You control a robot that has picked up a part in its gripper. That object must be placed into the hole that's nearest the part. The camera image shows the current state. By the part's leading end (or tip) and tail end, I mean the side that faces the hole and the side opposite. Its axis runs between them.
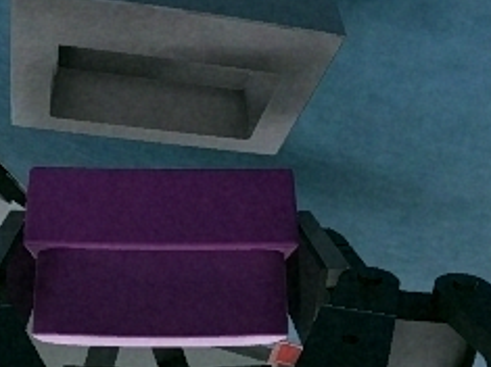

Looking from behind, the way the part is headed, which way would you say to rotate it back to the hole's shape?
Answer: Clockwise.

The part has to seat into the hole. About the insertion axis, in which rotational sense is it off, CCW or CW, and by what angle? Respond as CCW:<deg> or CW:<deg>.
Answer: CCW:10

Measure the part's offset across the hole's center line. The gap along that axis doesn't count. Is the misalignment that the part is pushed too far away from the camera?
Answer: No

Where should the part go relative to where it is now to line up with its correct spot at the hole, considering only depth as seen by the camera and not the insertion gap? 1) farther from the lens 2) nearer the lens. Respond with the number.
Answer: 1

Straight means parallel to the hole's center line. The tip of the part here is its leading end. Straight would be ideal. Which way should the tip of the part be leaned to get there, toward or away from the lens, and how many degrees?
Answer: Away from the lens, 11°

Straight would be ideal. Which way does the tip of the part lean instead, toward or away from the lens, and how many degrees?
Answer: Toward the lens, 11°

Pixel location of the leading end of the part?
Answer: (160, 190)

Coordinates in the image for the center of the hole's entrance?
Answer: (160, 96)

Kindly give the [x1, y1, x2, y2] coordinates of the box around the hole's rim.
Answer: [48, 43, 283, 140]

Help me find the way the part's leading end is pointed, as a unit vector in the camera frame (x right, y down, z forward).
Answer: [0.01, -0.88, 0.48]

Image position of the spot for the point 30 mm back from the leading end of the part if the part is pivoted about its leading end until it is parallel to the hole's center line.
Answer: (159, 301)

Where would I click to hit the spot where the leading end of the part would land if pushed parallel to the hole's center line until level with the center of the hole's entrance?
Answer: (161, 93)

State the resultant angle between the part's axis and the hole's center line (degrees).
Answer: 11 deg
